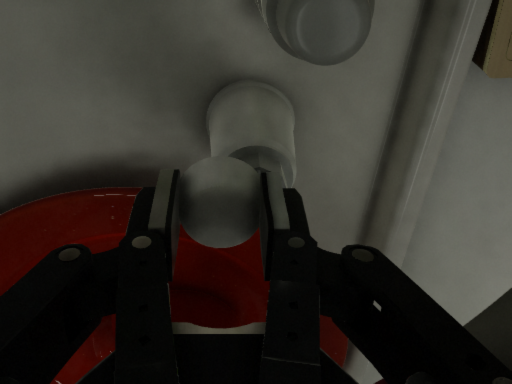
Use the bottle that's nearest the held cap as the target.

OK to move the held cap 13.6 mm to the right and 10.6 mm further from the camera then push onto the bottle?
Yes. It's already straight, so go ahead.
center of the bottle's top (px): (256, 194)
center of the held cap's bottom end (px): (221, 194)
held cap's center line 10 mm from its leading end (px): (221, 210)
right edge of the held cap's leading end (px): (264, 192)
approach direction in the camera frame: [-0.05, -0.56, 0.83]
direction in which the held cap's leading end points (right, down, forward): [-0.05, -0.54, 0.84]
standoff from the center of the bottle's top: 14.2 mm
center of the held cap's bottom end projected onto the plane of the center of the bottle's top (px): (221, 173)
